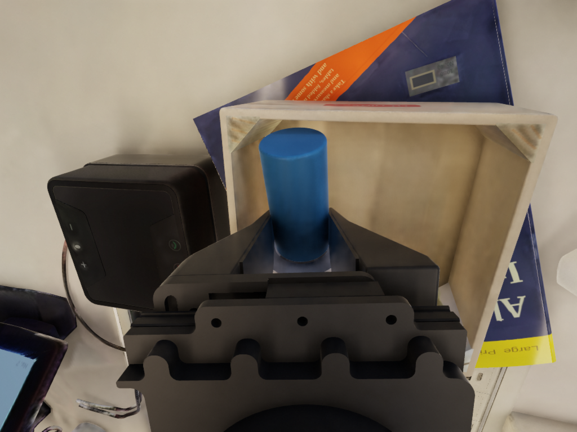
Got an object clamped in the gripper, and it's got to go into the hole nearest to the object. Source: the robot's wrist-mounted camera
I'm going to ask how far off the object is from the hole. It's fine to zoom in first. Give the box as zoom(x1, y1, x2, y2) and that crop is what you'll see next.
zoom(210, 90, 430, 310)
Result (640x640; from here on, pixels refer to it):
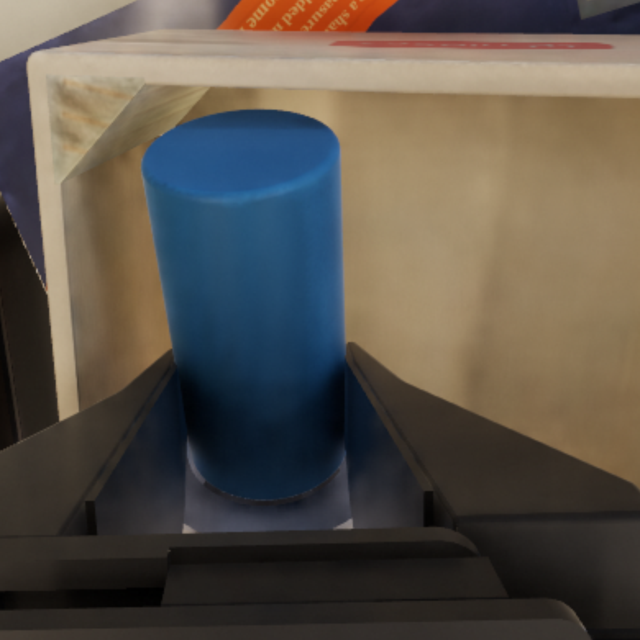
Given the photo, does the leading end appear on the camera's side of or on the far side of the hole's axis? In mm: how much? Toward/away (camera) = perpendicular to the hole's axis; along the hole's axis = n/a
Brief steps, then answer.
Leading end at (269, 445), hole at (267, 442)
Gap along the axis ≈ 2.4 mm
Pushed straight in, it lands at (270, 453)
Its miss has a component of 11.9 px towards the camera
Scale that way ≈ 3.86 px/mm
Offset = 11.9 / 3.86 = 3.1 mm
Answer: 3.1 mm to the camera's side
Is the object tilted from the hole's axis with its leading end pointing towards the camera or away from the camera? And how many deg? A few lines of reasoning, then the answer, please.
Leading end at (269, 445)
50 mm back along its center line: (244, 209)
If it were straight, that would be at (244, 220)
The difference has a component of 11.6 px away from the camera
At about 3.56 px/mm, that's 11.6 / 3.56 = 3.3 mm
Its rear end leans asin(3.3 / 50) = 4° that way, so its leading end points towards the camera
Answer: 4° towards
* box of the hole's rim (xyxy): [187, 386, 349, 505]
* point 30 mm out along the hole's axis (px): (254, 321)
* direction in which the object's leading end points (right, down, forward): [0.10, 0.78, 0.62]
